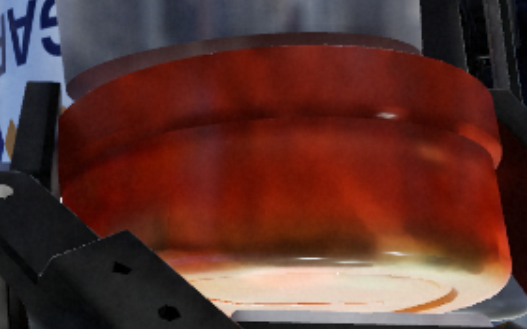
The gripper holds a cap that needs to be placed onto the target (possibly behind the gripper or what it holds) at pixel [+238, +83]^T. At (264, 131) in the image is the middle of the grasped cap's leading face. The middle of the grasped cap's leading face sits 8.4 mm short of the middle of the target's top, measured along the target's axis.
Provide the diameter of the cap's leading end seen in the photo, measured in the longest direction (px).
438 px
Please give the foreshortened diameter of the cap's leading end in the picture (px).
147 px
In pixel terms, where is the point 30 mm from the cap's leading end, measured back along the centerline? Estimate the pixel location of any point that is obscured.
(279, 300)
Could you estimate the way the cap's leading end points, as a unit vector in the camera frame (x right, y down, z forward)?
[0.00, -0.91, 0.41]
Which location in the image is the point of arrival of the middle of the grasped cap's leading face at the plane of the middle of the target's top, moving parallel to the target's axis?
(259, 86)
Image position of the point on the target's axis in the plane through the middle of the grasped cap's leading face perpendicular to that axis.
(242, 129)
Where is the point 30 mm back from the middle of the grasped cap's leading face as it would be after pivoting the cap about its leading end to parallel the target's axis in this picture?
(279, 302)
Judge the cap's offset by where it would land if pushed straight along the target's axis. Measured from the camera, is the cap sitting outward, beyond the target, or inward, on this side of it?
Outward
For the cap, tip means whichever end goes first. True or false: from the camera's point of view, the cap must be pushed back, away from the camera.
False
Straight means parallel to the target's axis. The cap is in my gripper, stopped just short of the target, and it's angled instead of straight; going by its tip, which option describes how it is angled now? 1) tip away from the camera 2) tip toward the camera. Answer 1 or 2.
1
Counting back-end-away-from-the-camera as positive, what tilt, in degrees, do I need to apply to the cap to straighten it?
11 degrees
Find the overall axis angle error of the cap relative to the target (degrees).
11 deg
